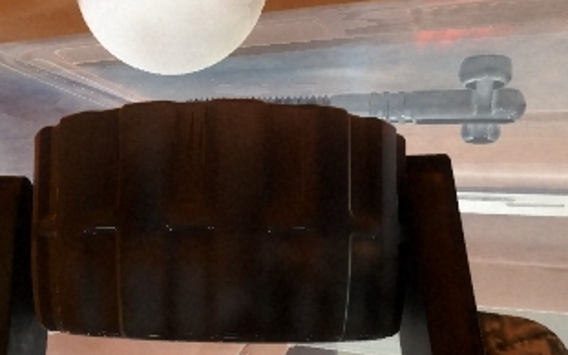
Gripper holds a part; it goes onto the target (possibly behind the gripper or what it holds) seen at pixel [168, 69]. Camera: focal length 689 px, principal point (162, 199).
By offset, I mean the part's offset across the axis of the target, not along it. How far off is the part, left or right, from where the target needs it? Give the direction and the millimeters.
8.7 mm right
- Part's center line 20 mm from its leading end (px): (215, 261)
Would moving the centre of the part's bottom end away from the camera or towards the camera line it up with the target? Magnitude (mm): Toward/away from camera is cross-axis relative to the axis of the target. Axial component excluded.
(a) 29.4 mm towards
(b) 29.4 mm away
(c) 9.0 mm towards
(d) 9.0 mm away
d
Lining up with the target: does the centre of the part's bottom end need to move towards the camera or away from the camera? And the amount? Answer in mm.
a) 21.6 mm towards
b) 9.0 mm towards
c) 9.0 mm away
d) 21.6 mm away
c
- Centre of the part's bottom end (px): (216, 143)
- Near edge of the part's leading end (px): (225, 93)
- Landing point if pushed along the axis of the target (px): (217, 56)
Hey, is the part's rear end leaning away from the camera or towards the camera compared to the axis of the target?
Towards
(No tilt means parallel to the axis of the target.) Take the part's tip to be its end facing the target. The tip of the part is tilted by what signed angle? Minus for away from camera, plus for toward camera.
-3°
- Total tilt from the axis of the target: 3 degrees
